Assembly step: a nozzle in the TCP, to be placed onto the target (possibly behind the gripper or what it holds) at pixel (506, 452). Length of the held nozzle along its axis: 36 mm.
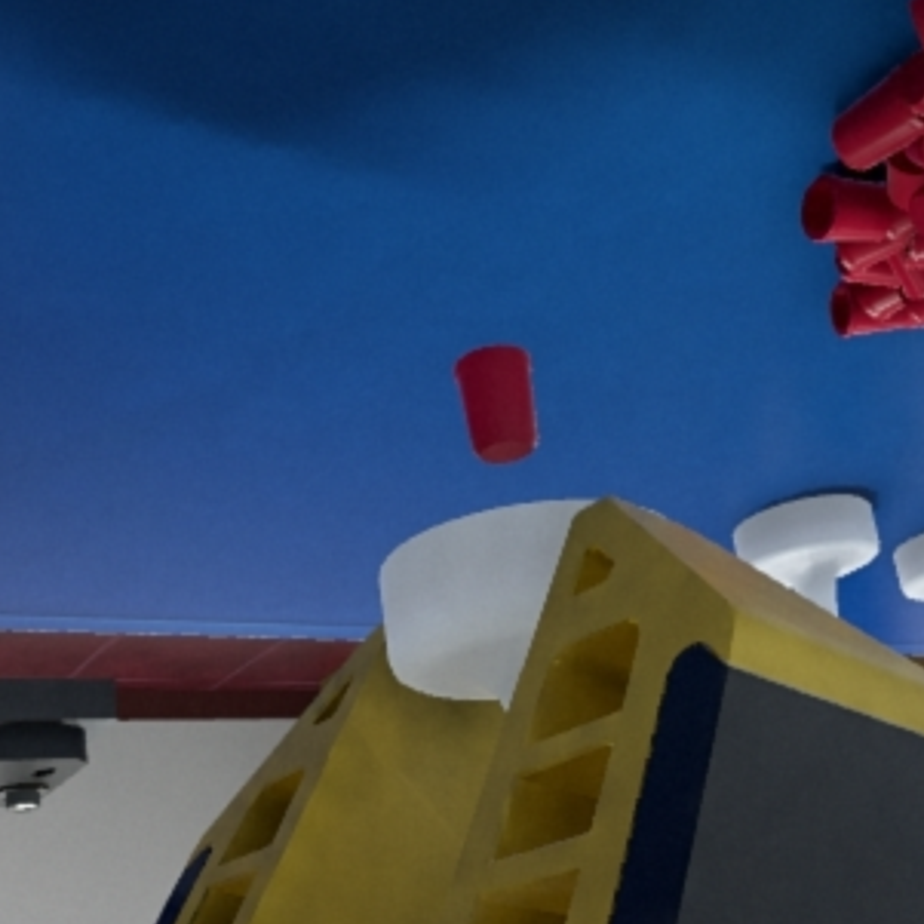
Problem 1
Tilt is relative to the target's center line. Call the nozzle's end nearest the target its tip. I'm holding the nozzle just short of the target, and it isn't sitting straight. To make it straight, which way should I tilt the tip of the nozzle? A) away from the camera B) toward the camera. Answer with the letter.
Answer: B

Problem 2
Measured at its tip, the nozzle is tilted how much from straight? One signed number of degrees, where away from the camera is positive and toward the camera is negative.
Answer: +2°

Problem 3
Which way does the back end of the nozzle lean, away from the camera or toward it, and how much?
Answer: Toward the camera, 2 degrees.

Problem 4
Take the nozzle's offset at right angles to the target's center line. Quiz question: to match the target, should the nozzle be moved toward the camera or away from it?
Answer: Toward it

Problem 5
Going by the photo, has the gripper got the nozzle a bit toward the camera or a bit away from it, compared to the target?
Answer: A bit away from the camera, 4.5 mm.
